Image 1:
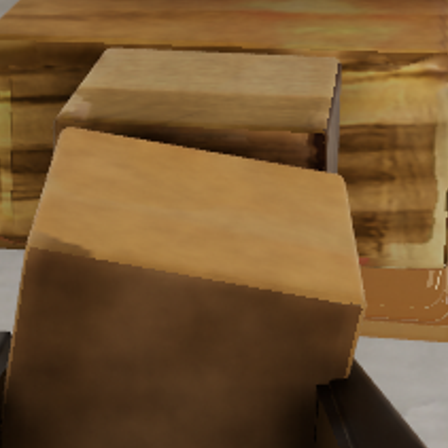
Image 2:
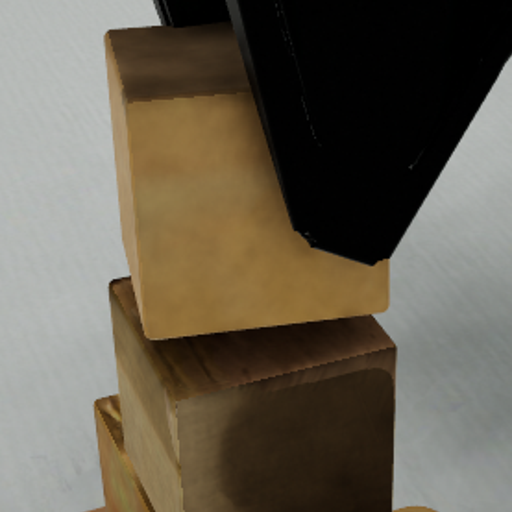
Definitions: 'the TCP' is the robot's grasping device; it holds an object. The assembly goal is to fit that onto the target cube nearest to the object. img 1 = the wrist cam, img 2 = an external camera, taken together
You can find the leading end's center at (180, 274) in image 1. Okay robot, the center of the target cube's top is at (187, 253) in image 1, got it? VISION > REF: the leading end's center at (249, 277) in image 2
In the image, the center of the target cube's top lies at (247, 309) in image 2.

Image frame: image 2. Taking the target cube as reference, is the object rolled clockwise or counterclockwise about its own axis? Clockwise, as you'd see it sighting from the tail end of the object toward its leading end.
clockwise

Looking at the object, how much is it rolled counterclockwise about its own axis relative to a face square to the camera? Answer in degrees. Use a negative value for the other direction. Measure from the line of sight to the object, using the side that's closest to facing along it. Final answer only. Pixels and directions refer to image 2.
9

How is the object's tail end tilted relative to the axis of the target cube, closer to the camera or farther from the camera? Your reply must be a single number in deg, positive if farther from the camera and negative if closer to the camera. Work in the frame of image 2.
7

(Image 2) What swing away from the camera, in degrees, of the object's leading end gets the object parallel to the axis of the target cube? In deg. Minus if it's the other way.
7

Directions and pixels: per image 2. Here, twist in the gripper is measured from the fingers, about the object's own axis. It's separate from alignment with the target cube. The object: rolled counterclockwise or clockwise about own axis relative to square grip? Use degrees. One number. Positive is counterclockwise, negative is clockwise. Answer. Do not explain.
-11
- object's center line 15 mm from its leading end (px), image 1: (175, 343)
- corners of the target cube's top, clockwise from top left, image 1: (48, 117), (329, 130), (320, 382), (58, 366)
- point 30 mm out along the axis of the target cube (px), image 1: (140, 384)
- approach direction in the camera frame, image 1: [0.11, -0.38, 0.92]
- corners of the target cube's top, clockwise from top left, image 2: (103, 277), (310, 231), (401, 343), (172, 401)
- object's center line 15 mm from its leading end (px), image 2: (243, 164)
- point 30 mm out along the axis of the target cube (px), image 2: (237, 91)
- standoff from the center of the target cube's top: 4.7 mm
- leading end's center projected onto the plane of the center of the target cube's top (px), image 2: (250, 309)
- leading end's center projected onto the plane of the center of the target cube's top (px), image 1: (186, 257)
